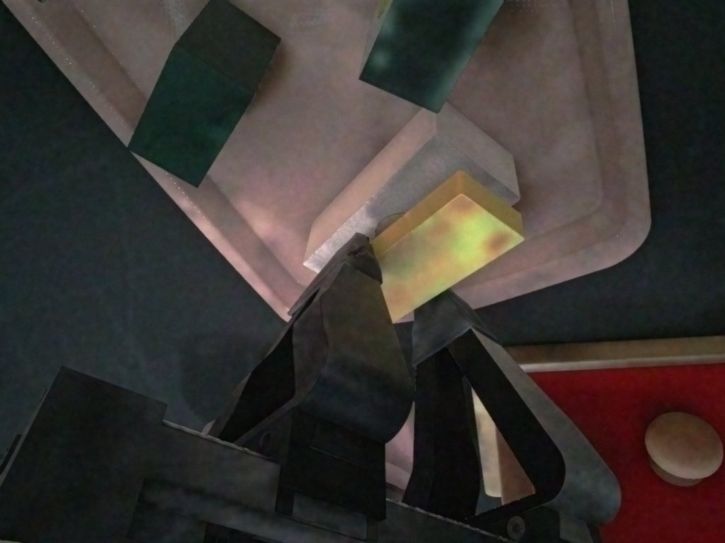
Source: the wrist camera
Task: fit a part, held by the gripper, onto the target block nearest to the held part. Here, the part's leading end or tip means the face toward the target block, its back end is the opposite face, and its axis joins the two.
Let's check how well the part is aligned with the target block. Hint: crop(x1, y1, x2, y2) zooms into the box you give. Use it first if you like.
crop(290, 110, 620, 440)
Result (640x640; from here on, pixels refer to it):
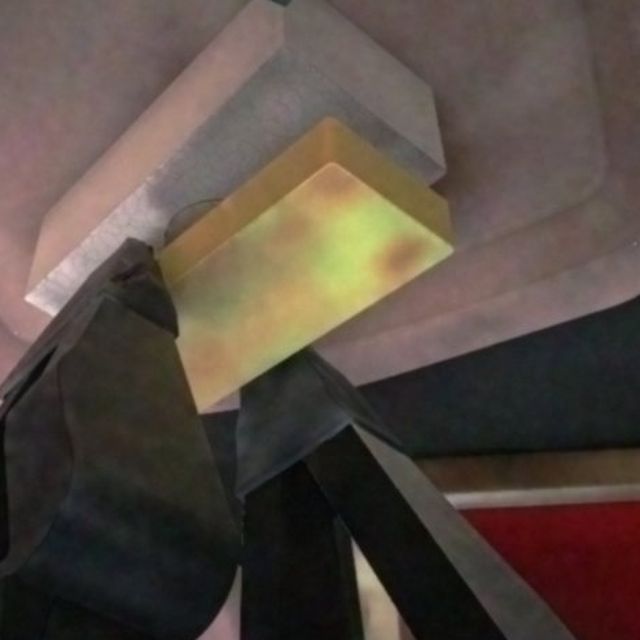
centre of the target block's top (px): (219, 247)
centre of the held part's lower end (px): (214, 290)
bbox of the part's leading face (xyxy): [25, 113, 451, 415]
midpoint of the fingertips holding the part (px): (204, 299)
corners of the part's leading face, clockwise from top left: (25, 360), (329, 113), (451, 202), (133, 415)
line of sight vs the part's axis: 48.6°
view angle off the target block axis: 42.0°
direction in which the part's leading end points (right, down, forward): [0.09, -0.76, 0.64]
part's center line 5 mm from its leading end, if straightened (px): (213, 312)
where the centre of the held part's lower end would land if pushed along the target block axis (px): (217, 245)
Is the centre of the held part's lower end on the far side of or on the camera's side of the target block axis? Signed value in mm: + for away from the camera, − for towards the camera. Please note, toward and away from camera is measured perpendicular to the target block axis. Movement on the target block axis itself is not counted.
-0.3
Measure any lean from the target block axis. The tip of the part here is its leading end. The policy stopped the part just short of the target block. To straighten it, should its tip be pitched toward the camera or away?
Its tip should be pitched away from the camera.
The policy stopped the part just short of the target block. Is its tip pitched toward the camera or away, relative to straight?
Its tip is pitched toward the camera.
